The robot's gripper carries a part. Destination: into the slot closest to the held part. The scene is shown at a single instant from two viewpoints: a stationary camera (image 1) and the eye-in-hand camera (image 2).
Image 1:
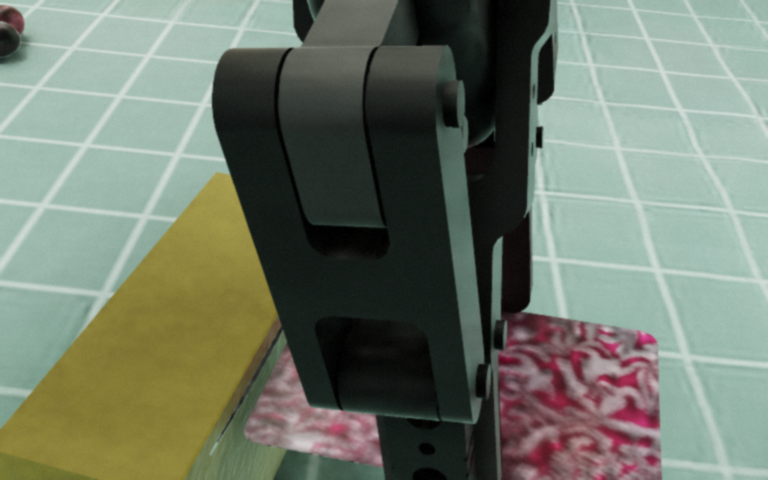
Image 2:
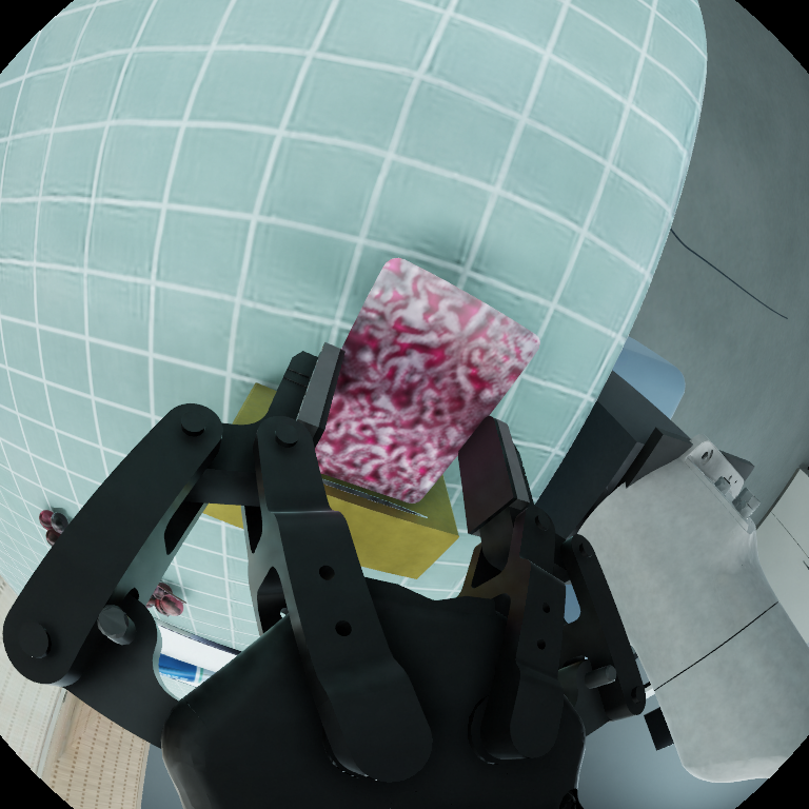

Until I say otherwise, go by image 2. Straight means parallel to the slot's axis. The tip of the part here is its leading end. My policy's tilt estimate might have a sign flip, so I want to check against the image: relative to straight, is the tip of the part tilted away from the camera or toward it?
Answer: The tip is tilted away from the camera.
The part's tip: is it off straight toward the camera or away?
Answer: Away, by 4°.
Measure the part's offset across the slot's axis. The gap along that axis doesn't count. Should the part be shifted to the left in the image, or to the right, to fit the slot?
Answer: It should be shifted to the right.
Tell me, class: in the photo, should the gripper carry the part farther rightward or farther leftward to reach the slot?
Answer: It should carry it farther rightward.
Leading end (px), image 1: x=281, y=352
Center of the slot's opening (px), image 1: x=268, y=353
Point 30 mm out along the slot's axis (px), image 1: x=393, y=384
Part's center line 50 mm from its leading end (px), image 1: x=493, y=389
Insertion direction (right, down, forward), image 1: [-0.96, -0.21, 0.16]
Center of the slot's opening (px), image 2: x=359, y=493
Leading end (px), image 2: x=355, y=485
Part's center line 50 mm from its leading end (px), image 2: x=416, y=390
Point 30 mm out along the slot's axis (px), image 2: x=394, y=440
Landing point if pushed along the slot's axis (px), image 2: x=353, y=488
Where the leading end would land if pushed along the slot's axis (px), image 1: x=272, y=350
